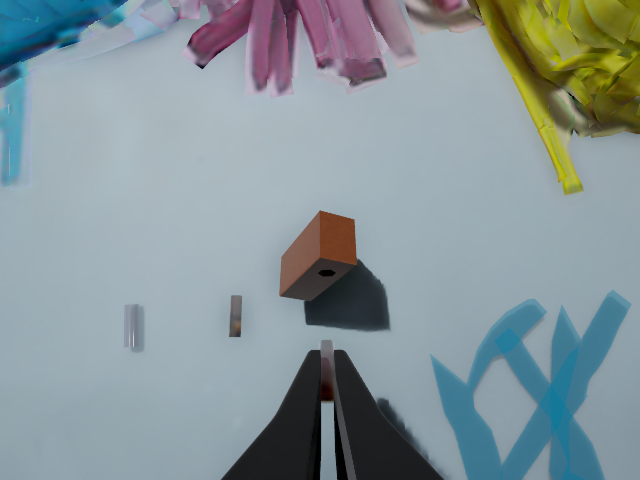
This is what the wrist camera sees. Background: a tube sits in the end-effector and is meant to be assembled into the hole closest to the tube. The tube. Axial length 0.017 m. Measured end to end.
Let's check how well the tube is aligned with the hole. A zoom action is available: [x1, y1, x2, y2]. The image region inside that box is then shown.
[240, 230, 430, 420]
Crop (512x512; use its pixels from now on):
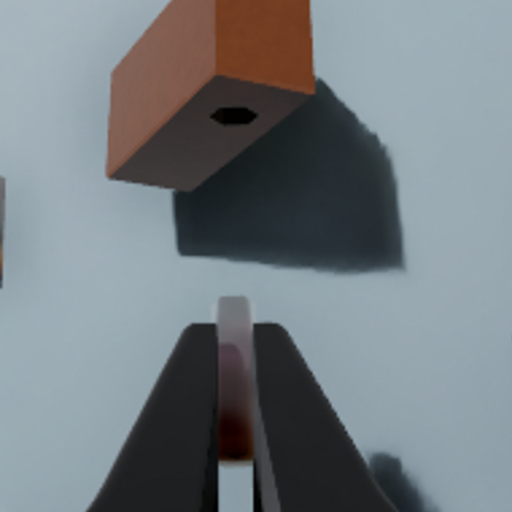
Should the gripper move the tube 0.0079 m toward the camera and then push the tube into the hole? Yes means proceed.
No. Tilt the tube's back end 12.0° away from the camera, pivoting on its leading end. Then make that move, and slide it straight in.
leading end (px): (233, 304)
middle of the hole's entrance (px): (234, 116)
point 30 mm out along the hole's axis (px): (237, 389)
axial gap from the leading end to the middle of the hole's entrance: 0.0195 m
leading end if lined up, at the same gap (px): (235, 285)
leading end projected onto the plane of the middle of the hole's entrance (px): (232, 143)
